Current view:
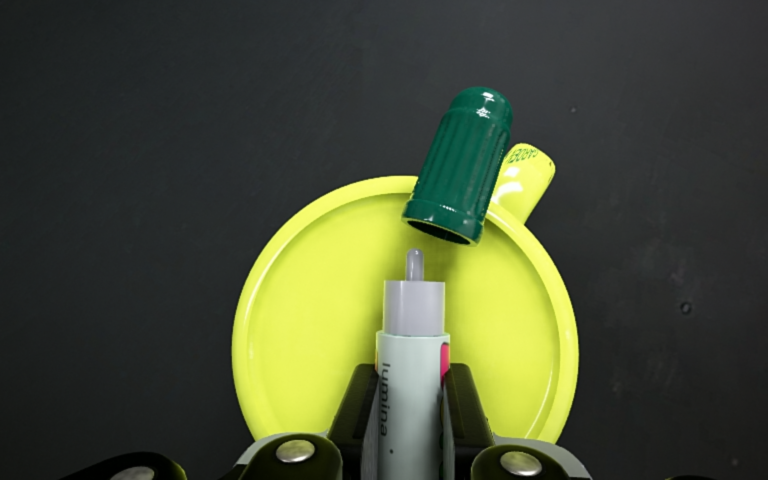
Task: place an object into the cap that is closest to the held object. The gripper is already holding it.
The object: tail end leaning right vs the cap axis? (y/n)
yes
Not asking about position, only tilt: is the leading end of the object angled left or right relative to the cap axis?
left
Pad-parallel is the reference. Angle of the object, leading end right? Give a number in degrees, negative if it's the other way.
+0.3
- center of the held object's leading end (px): x=415, y=247
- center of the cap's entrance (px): x=438, y=232
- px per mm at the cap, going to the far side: 0.7
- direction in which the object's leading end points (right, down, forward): [0.02, -0.99, 0.11]
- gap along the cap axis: 4.9 mm
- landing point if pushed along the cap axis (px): x=422, y=227
